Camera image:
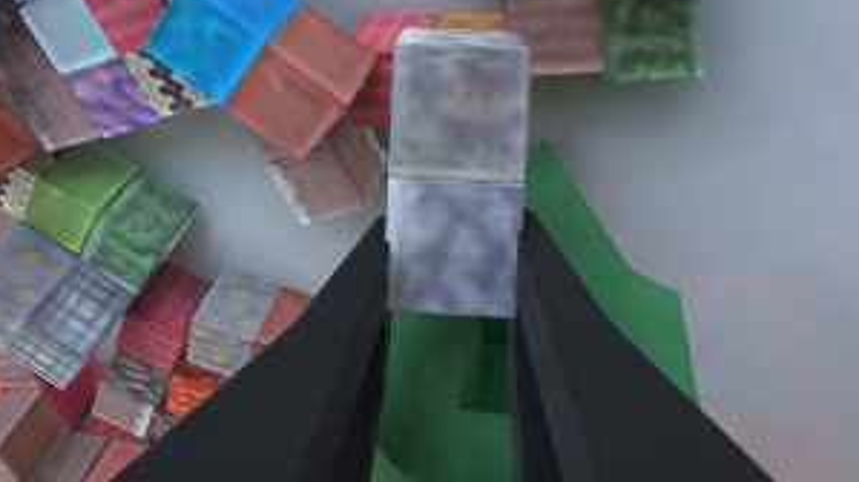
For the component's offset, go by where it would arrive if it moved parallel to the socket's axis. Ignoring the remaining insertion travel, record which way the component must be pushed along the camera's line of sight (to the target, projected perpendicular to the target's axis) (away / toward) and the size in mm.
Away, 1.0 mm
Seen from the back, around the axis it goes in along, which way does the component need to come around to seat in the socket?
Clockwise
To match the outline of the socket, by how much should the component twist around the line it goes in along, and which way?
Clockwise, 10°.
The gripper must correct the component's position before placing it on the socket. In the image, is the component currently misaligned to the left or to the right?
To the left
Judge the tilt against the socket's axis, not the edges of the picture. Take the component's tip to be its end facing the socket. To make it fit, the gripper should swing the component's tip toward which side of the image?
Right
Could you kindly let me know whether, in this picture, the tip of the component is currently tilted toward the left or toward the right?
The tip is tilted toward the left.
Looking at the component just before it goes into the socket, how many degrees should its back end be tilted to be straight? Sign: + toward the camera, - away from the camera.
+20°
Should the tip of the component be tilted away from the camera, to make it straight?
Yes
